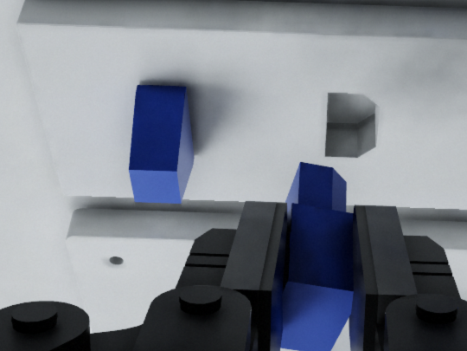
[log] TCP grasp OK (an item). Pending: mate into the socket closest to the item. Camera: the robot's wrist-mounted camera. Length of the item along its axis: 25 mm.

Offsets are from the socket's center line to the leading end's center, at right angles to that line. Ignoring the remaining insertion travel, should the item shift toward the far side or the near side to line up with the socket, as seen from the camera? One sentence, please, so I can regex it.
It should shift toward the far side.
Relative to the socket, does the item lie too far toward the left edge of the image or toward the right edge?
It lies too far toward the left edge.
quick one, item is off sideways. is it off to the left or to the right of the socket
to the left
